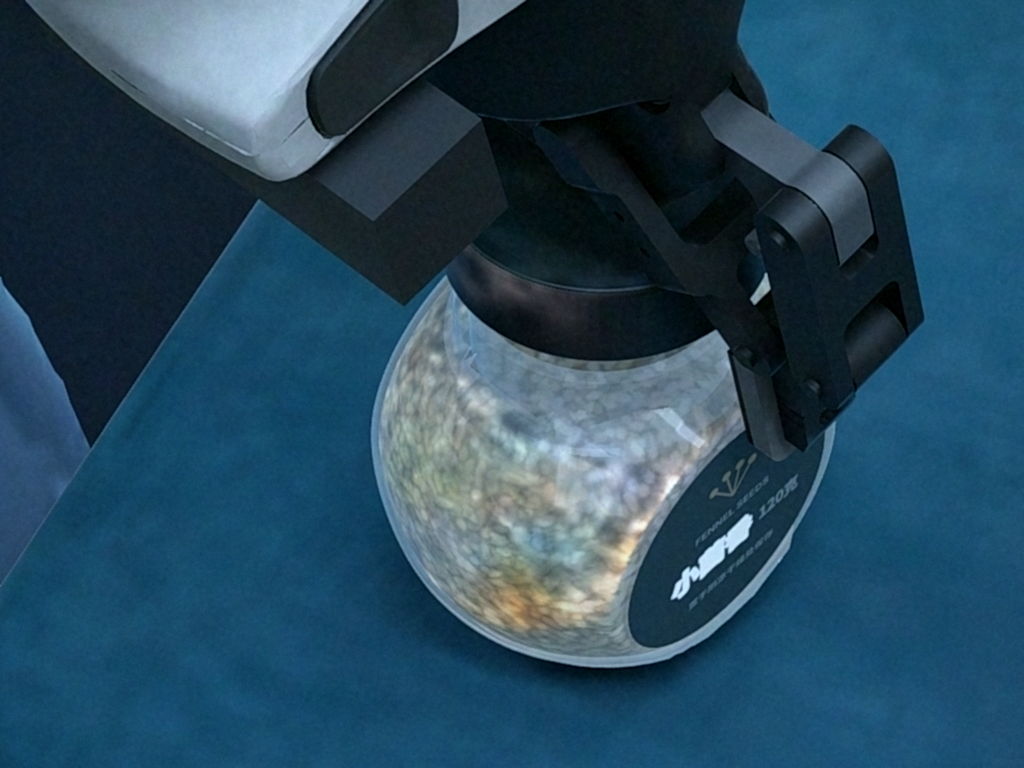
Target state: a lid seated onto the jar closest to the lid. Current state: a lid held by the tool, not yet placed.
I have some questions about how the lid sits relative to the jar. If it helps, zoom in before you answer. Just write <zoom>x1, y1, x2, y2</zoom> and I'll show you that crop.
<zoom>310, 20, 860, 570</zoom>
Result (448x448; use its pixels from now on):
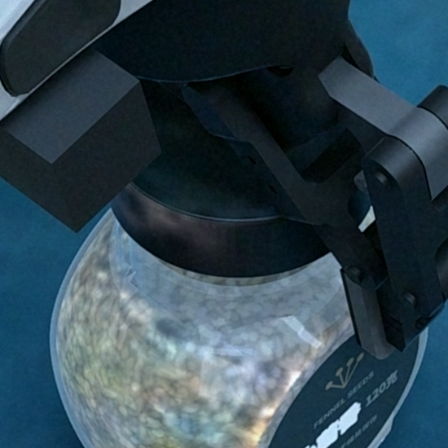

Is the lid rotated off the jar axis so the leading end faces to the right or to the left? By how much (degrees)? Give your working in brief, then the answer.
Leading end at (241, 177)
10 mm back along its center line: (240, 148)
If it were straight, that would be at (241, 151)
The difference has a component of 0.4 px to the left
At about 4.19 px/mm, that's 0.4 / 4.19 = 0.1 mm
Its back end leans asin(0.1 / 10) = 1° that way, so its leading end points to the right
Answer: Right, 1°

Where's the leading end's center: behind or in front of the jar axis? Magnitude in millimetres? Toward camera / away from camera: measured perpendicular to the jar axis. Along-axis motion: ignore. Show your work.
Leading end at (241, 177), jar at (238, 195)
Gap along the axis ≈ 5.7 mm
Pushed straight on, it lands at (241, 191)
Its miss has a component of 3.8 px away from the viewer
Scale that way ≈ 3.26 px/mm
Offset = 3.8 / 3.26 = 1.2 mm
Answer: Behind, 1.2 mm

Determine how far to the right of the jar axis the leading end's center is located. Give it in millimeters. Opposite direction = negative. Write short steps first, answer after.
Leading end at (241, 177), jar at (238, 195)
Gap along the axis ≈ 5.7 mm
Pushed straight on, it lands at (241, 191)
Its miss has a component of 3.5 px to the right
Scale that way ≈ 4.13 px/mm
Offset = 3.5 / 4.13 = 0.8 mm
Answer: 0.8

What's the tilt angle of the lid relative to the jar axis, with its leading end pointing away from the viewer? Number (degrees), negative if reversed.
-5

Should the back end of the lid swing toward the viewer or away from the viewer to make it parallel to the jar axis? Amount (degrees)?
Toward, 5°
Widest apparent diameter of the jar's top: 250 px
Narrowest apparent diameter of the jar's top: 197 px
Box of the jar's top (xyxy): [113, 99, 362, 297]
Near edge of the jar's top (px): (240, 297)
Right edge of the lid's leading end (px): (377, 173)
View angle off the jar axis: 38°
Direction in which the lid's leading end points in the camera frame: [0.04, 0.65, 0.76]
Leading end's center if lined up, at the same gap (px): (238, 181)
